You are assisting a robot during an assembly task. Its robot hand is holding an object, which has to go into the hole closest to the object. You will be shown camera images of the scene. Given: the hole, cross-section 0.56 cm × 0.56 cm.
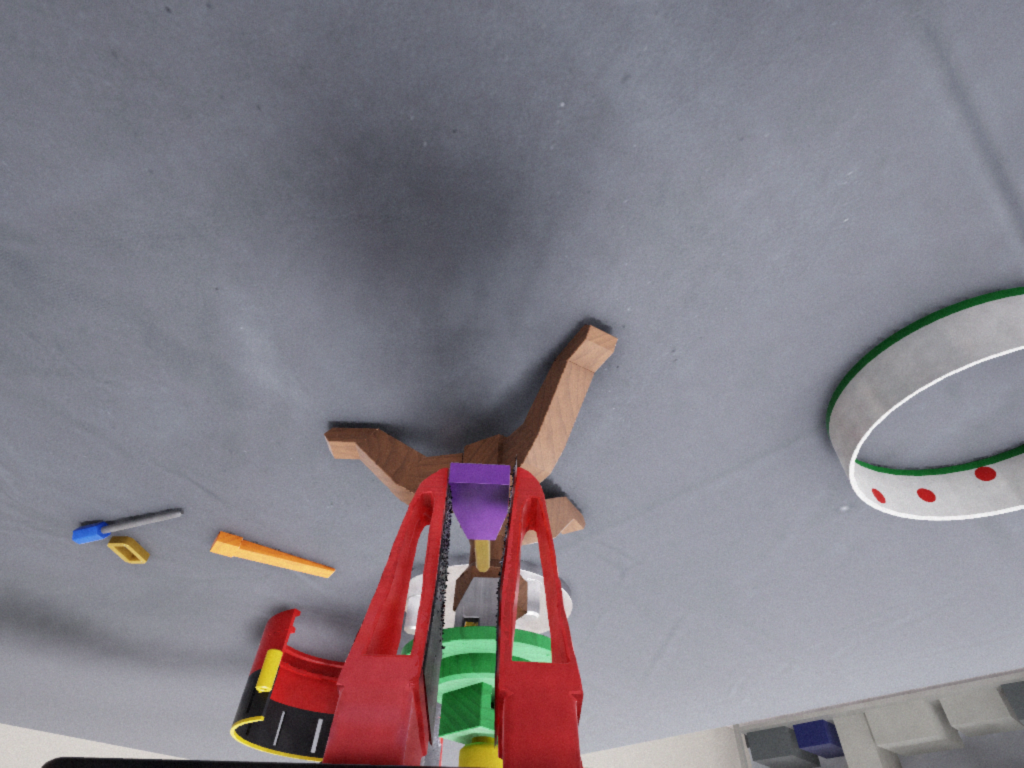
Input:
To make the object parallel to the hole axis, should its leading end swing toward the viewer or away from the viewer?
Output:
toward

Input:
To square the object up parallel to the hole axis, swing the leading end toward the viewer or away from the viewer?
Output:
toward

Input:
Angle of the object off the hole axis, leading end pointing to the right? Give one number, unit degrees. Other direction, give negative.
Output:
0

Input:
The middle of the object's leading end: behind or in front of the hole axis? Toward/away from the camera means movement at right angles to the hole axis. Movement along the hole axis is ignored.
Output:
behind

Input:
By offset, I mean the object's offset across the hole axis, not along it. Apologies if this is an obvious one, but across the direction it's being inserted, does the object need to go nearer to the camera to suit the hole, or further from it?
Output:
nearer

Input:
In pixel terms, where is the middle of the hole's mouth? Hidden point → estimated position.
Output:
(470, 624)

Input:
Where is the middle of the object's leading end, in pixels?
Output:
(483, 566)

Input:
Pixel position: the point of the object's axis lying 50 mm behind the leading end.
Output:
(481, 510)

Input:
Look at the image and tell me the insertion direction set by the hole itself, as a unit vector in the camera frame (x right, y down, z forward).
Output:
[0.00, 0.71, 0.71]

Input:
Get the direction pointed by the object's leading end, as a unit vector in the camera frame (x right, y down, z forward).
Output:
[-0.03, 0.59, 0.81]

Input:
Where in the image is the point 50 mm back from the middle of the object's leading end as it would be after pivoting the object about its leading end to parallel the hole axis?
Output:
(477, 487)

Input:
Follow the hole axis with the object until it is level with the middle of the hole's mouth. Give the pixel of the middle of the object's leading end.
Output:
(485, 601)
